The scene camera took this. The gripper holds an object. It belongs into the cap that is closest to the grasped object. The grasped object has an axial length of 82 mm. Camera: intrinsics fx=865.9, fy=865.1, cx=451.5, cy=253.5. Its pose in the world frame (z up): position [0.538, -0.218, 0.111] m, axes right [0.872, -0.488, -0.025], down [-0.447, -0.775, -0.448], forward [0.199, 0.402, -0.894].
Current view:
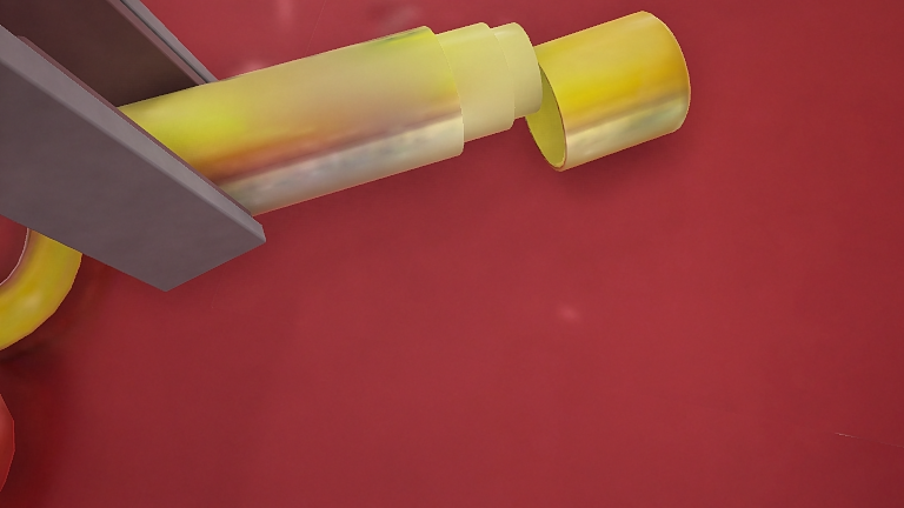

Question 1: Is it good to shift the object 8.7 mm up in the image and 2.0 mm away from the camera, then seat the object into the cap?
Not yet. That move goes the wrong way. Swing the object's back end 2° down in the image and 2° away from the camera, pivoting on its leading end. Move the object 8.7 mm down in the image and 2.0 mm away from the camera. Then slide it straight in.
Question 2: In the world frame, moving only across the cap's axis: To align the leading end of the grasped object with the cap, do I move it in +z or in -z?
-z
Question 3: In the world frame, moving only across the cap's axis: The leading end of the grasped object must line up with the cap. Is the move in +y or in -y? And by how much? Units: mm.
6.0 mm -y
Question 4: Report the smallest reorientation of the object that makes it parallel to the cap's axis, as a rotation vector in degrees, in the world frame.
[0, -3, 1]
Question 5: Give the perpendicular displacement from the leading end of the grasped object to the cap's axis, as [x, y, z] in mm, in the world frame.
[-0.8, -6.0, -6.5]
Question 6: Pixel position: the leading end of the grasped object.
(523, 68)
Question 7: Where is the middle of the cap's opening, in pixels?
(540, 111)
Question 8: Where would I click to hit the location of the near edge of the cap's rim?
(557, 107)
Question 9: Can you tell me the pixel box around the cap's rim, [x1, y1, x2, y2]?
[518, 58, 564, 164]
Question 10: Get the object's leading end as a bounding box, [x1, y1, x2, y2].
[505, 22, 542, 113]
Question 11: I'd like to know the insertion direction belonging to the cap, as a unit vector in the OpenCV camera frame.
[0.93, -0.34, 0.14]
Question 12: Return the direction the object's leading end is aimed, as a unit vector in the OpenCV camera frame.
[0.94, -0.30, 0.18]
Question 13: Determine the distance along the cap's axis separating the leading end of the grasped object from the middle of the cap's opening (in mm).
1.3
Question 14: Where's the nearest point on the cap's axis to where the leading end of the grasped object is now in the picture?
(534, 113)
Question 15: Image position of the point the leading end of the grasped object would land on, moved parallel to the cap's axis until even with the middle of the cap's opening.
(530, 66)
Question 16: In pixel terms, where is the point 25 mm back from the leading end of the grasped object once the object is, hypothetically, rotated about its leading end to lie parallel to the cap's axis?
(398, 110)
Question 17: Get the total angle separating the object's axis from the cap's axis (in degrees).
3
